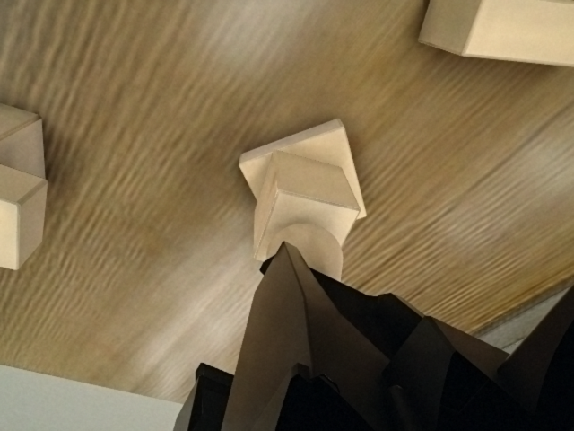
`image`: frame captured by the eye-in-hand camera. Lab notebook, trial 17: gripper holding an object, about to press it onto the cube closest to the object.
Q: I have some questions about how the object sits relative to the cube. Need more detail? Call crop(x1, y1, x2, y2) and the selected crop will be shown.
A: crop(230, 110, 420, 300)
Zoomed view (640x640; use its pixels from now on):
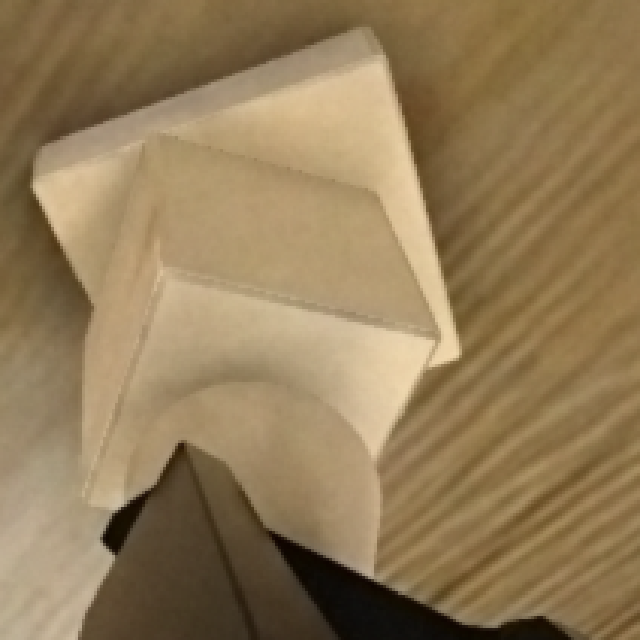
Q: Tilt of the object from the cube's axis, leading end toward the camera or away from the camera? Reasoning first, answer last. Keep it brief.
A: Leading end at (251, 500)
10 mm back along its center line: (249, 553)
If it were straight, that would be at (264, 582)
The difference has a component of 25.6 px toward the camera
At about 7.8 px/mm, that's 25.6 / 7.8 = 3.3 mm
Its back end leans asin(3.3 / 10) = 19° that way, so its leading end points away from the camera
=> away
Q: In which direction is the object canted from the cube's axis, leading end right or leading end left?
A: right
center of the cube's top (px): (254, 426)
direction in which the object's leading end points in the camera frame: [0.06, -0.32, 0.95]
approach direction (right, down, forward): [-0.08, -0.60, 0.80]
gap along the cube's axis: 9.4 mm
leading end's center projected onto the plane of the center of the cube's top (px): (239, 434)
